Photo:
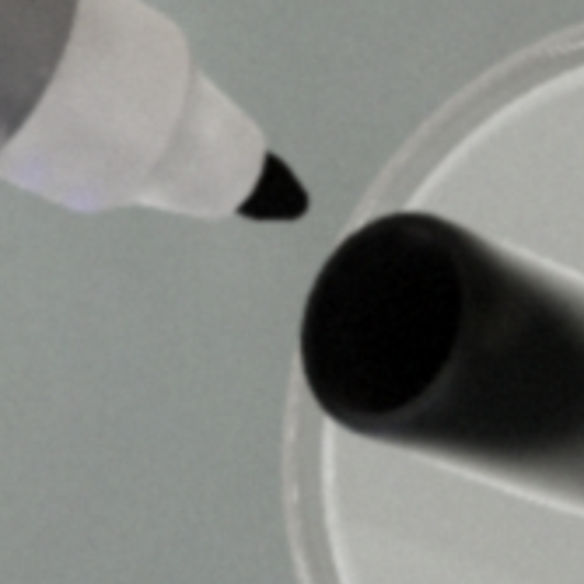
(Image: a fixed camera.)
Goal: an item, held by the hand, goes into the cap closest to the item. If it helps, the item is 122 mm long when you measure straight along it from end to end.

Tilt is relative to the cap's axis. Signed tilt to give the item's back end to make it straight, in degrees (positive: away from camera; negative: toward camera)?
-5.6°

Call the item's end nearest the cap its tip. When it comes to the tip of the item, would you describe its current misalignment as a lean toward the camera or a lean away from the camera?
Toward

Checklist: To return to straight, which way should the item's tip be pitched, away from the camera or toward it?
The tip should be pitched 5.6° away from the camera.

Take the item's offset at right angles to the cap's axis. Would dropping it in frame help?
Yes

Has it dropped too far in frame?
No

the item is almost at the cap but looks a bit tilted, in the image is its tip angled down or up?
its tip is angled down.

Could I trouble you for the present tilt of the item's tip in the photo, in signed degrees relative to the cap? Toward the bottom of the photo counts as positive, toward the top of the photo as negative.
+2.7°
